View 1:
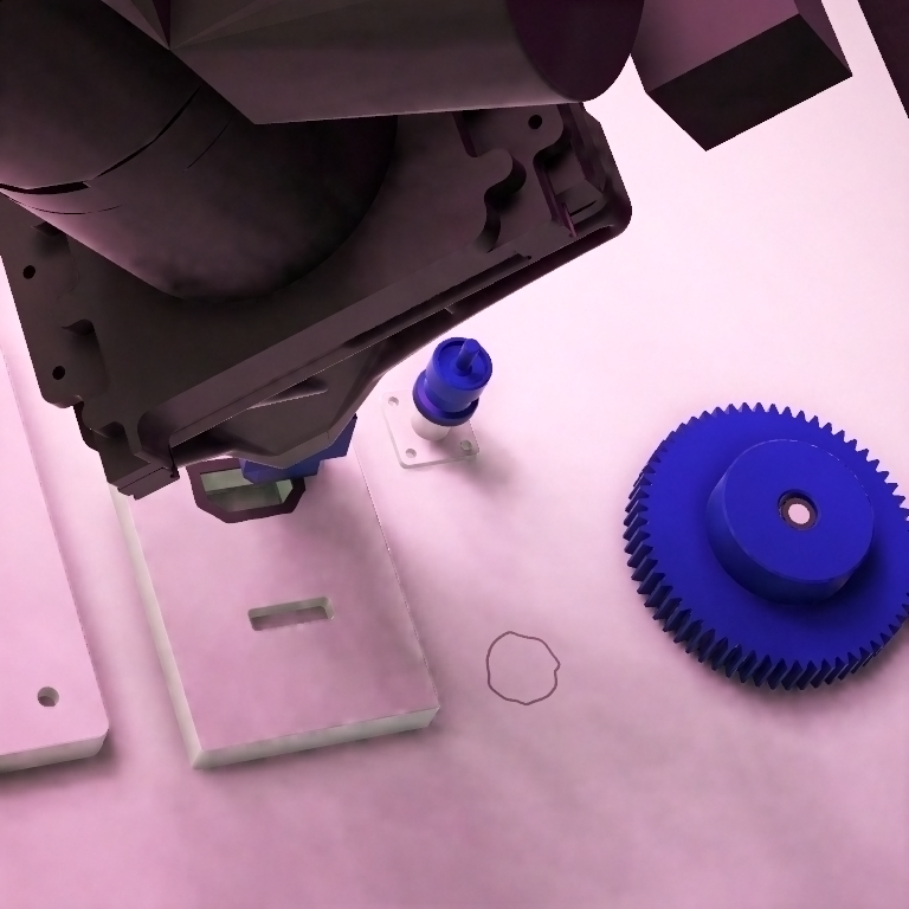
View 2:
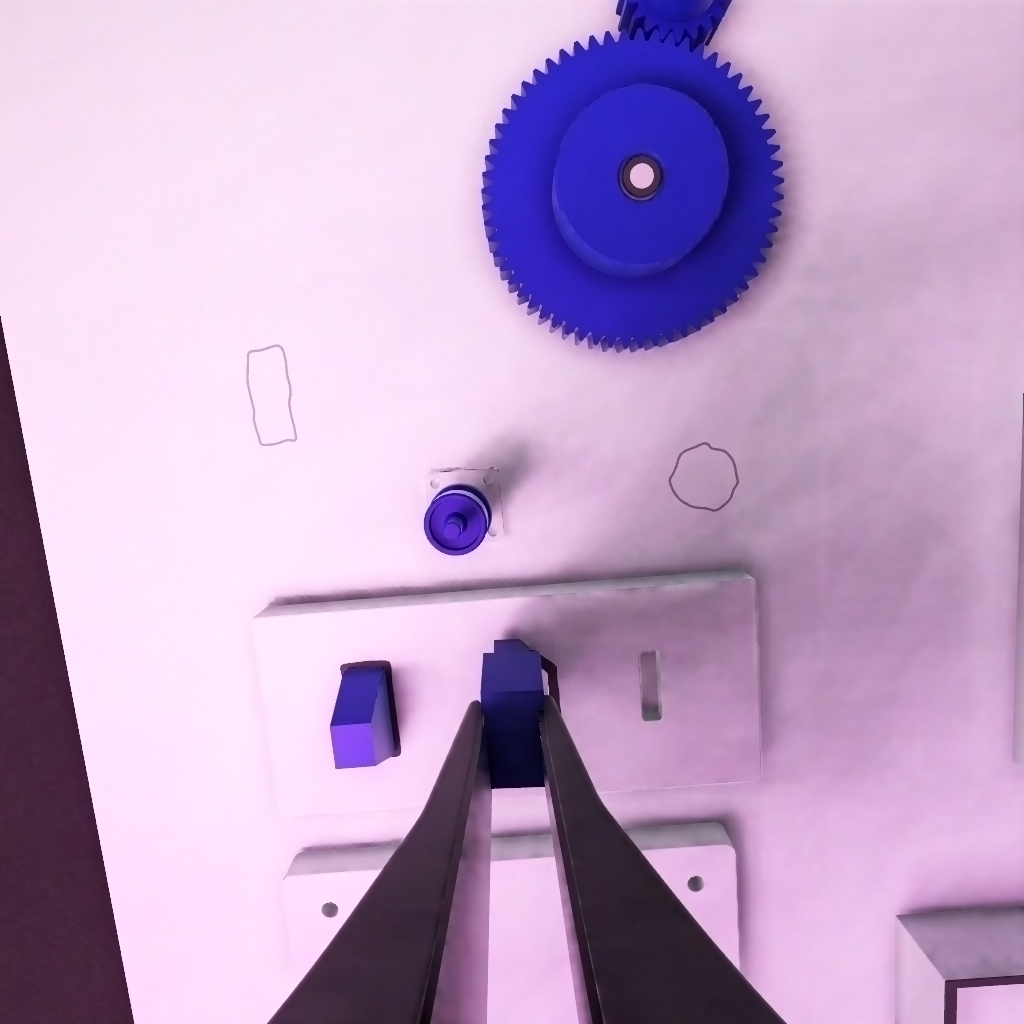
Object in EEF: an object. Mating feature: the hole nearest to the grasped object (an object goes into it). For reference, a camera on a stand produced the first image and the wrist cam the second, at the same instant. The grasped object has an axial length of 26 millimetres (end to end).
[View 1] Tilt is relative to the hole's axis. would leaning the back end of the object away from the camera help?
yes
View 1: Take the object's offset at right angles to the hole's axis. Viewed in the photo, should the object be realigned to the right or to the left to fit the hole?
Left
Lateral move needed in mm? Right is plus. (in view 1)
-3.8 mm
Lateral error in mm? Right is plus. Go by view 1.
3.8 mm
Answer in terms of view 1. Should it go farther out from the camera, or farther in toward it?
Farther in toward the camera, 7.0 mm.
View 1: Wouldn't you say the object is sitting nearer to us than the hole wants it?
No
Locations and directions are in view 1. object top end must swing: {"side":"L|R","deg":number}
{"side":"R","deg":5}
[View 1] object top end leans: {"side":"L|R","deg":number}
{"side":"L","deg":5}
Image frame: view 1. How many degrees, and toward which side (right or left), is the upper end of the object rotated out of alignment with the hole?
5° to the left
